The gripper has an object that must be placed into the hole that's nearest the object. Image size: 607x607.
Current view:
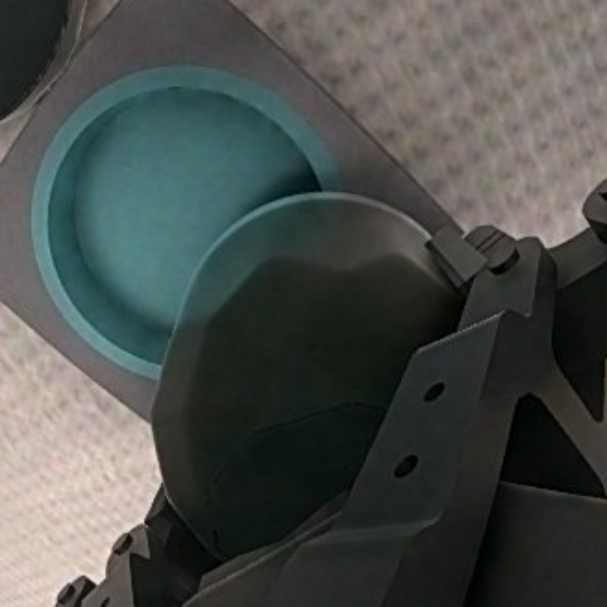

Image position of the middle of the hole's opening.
[180, 239]
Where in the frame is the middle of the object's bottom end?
[325, 333]
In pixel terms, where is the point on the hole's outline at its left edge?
[47, 206]
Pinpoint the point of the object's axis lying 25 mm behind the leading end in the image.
[331, 384]
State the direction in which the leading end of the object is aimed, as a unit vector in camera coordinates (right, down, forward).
[-0.06, -0.36, 0.93]
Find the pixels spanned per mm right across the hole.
3.8
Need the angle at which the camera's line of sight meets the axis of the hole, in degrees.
21
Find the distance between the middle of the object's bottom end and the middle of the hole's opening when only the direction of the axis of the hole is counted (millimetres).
3.8
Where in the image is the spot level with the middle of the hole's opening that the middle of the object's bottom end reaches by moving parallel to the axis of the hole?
[324, 327]
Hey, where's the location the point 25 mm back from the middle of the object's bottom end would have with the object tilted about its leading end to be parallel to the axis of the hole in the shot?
[329, 383]
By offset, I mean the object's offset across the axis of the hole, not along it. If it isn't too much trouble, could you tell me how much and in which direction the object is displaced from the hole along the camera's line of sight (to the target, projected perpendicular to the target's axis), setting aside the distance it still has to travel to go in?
14.9 mm away from the camera
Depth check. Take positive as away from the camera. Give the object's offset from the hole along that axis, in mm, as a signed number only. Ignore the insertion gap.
+14.9
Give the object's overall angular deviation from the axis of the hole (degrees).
1
